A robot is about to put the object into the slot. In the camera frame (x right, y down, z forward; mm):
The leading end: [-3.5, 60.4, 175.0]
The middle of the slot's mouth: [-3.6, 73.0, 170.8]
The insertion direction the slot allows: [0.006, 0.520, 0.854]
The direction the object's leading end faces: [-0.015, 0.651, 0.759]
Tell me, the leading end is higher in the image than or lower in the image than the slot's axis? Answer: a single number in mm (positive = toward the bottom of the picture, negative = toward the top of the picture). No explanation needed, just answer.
-13.0

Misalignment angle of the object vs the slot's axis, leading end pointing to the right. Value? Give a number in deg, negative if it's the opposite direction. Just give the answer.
-1

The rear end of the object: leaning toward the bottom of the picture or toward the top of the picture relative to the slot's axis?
Up
